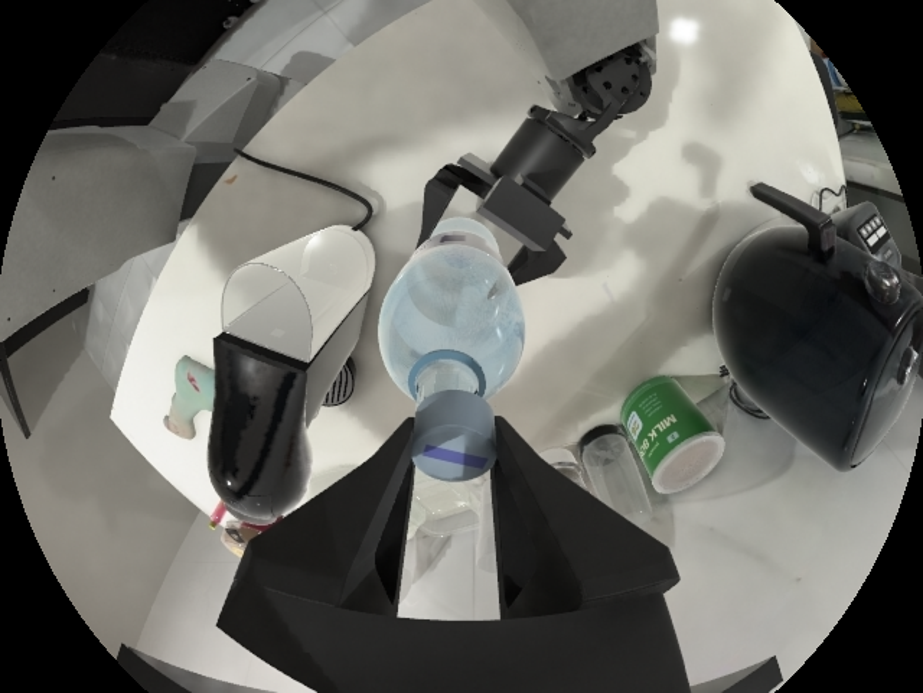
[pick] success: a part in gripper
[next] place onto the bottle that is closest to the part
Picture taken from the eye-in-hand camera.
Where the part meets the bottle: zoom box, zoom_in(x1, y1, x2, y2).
zoom_in(370, 340, 520, 490)
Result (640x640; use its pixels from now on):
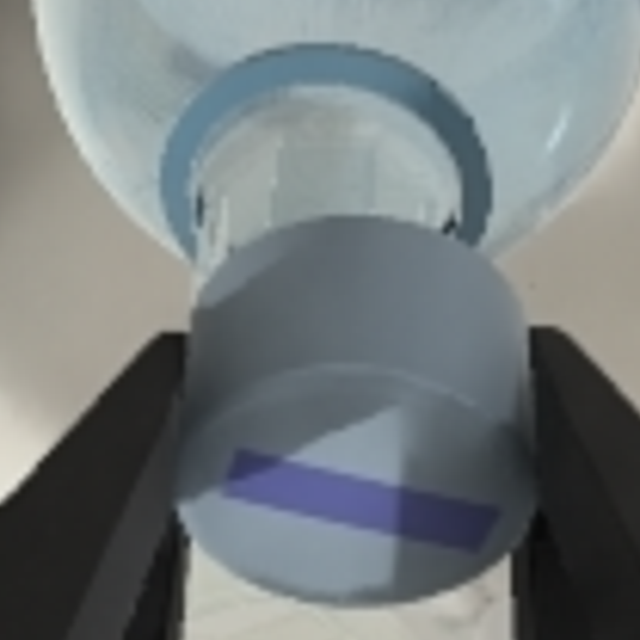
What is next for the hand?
Shift the part 4 mm left and 2 mm away from the camera. Then slide it straight on.
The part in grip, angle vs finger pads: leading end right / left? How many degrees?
0°
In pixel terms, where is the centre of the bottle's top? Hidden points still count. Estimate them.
[313, 320]
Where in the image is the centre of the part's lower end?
[358, 350]
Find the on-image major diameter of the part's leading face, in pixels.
341
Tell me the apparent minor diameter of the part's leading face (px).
248
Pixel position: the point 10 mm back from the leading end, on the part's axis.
[356, 436]
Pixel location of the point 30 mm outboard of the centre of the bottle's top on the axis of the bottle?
[290, 590]
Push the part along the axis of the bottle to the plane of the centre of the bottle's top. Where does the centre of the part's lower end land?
[360, 308]
